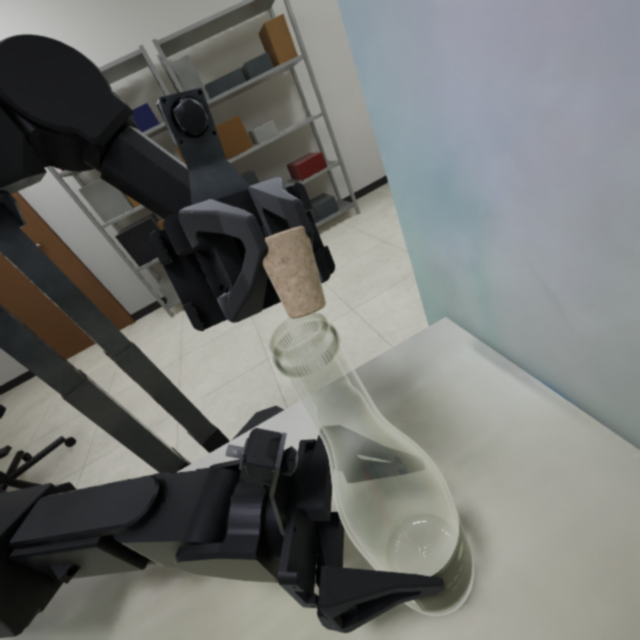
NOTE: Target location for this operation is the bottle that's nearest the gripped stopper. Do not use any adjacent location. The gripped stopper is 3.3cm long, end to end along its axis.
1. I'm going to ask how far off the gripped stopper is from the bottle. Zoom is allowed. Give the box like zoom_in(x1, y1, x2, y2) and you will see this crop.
zoom_in(180, 180, 390, 390)
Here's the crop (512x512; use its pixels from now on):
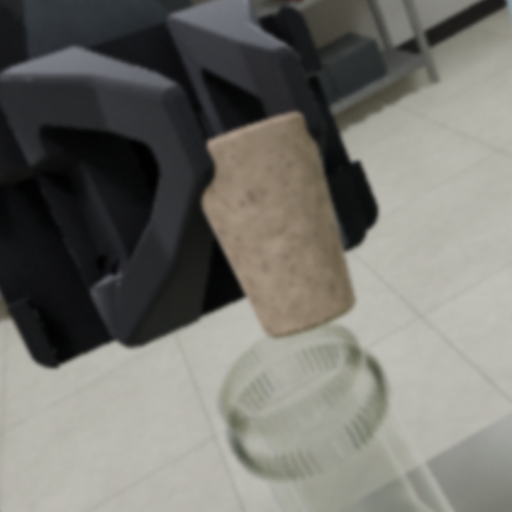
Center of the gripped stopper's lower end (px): [312, 321]
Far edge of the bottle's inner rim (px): [270, 339]
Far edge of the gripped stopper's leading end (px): [305, 316]
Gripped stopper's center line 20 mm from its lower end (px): [271, 211]
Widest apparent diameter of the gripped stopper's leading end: 97 px
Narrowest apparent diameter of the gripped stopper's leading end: 15 px
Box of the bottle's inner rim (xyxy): [228, 327, 340, 410]
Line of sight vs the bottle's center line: 58°
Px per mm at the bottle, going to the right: 5.6
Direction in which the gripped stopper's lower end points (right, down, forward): [0.34, 0.92, 0.19]
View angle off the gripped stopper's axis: 81°
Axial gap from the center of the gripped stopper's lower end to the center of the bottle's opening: 6.5 mm
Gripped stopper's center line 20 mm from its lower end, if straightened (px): [262, 225]
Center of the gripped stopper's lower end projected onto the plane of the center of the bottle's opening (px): [326, 349]

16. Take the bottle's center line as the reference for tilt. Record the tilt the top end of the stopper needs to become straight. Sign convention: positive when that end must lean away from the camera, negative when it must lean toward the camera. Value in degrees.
-21°

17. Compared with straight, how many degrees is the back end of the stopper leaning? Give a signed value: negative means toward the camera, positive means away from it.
+21°

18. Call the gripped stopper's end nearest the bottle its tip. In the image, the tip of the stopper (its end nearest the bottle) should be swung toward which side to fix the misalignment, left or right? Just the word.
right

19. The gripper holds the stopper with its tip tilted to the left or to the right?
The tip is tilted to the left.

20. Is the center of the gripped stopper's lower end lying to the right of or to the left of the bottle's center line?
Right

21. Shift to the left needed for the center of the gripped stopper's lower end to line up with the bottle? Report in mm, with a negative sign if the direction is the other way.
+8.3
